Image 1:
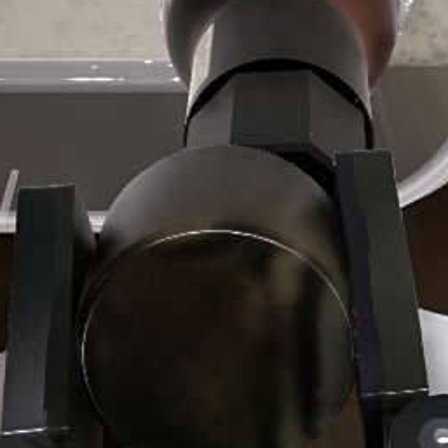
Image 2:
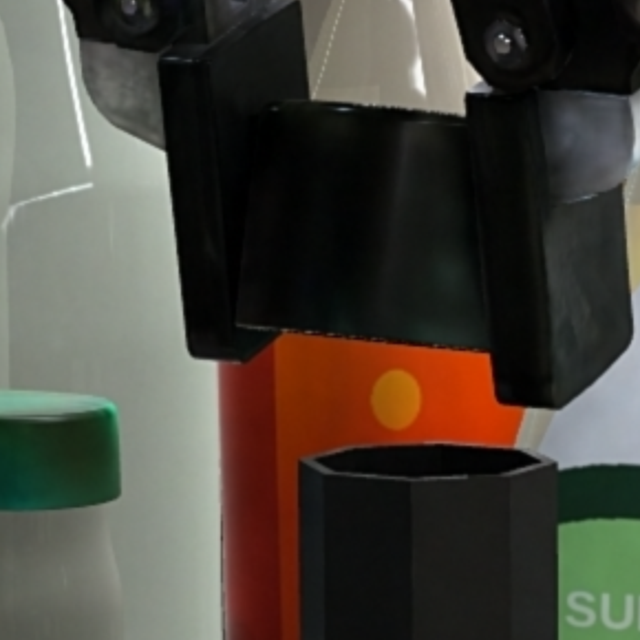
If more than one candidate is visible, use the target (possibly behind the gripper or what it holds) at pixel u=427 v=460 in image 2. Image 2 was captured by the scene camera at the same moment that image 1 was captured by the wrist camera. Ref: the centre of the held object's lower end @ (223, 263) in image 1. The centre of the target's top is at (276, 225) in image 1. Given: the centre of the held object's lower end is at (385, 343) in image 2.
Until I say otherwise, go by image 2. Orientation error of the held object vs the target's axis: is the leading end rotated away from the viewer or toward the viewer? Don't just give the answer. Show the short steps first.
If it were straight, the held object would be seen about 83° from end-on
It's seen about 90° from end-on
Its rear end leans 90 - 83 = 7° away from the viewer, so its leading end points toward the viewer
So: Toward
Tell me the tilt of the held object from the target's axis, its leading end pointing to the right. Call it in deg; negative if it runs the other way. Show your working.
Leading end at (385, 343)
20 mm back along its center line: (405, 165)
If it were straight, that would be at (384, 165)
The difference has a component of 21.1 px to the right
At about 8.96 px/mm, that's 21.1 / 8.96 = 2.4 mm
Its rear end leans asin(2.4 / 20) = 7° that way, so its leading end points to the left
So: -7
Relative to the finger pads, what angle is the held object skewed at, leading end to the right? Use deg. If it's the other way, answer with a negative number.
1
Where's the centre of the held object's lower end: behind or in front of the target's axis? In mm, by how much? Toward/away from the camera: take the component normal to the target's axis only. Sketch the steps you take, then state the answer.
Image 2: leading end at (385, 343), target at (427, 460)
Image 1: leading end at (223, 263), target at (276, 225)
Let g be the gap along the axis, d the offset away from image 2's camera, and s the offset to the right in image 2
s ≈ -4.6 mm
In image 2 it looks 13.2 mm out along the axis: 0.99 g + 0.15 d = 13.2
In image 1 it looks 5.3 mm out along the axis: 0.56 g - 0.68 d - 0.47 s = 5.3
Solving: g = 12.5 mm, d = 5.7 mm
So: Behind, 5.7 mm
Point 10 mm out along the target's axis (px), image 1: (275, 266)
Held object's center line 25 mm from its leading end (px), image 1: (218, 357)
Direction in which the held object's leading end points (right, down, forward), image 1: [-0.02, -0.37, 0.93]
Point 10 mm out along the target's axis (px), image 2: (427, 371)
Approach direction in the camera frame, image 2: [0.00, 0.99, 0.15]
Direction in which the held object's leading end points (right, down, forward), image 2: [-0.11, 0.99, 0.01]
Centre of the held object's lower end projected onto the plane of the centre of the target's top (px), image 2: (386, 453)
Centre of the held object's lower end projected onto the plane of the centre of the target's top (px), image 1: (228, 212)
